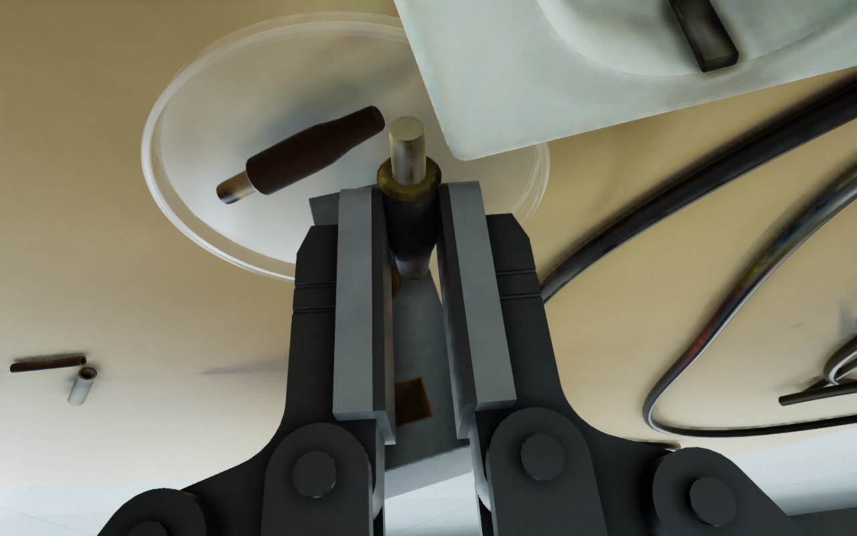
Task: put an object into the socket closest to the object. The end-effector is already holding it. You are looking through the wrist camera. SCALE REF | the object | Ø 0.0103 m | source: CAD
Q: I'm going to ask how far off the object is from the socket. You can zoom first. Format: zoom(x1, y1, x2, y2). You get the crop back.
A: zoom(280, 80, 540, 340)
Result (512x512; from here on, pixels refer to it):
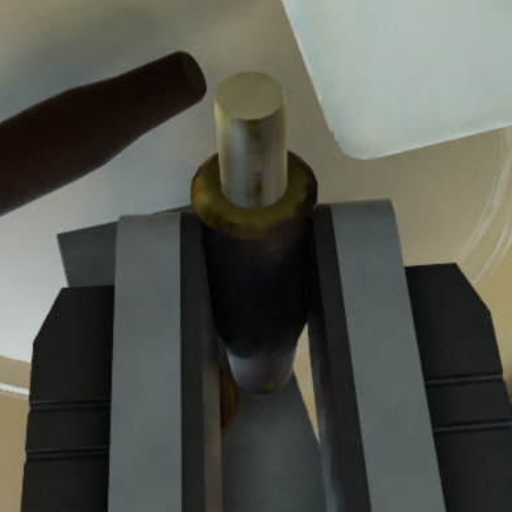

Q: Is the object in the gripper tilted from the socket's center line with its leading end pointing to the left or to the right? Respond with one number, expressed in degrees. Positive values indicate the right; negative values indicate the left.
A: 1.0

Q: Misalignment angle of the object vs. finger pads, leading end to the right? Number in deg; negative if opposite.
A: -0.5

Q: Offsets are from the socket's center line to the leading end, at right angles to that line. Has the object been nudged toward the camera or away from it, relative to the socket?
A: Toward it

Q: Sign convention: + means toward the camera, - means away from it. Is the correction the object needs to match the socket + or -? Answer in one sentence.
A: The correction is -.

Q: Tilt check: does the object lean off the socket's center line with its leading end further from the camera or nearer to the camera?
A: Nearer

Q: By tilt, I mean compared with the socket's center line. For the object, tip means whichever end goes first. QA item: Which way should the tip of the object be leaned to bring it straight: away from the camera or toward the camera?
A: The tip should be leaned 1.9° away from the camera.

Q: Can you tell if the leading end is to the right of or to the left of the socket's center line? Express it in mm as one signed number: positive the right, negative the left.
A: 8.6

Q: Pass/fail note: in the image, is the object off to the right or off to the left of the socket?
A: Off to the right

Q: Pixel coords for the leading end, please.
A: [262, 371]

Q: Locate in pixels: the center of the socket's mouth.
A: [184, 401]

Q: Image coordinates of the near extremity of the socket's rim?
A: [187, 446]

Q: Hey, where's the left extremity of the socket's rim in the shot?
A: [135, 405]

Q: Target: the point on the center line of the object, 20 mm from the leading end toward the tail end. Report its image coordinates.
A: [256, 250]

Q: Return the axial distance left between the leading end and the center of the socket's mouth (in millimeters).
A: 8.7

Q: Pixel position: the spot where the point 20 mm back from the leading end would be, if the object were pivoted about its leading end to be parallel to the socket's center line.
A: [261, 256]

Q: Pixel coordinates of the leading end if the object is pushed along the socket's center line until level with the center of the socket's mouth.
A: [262, 410]

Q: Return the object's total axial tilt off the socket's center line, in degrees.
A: 2.1
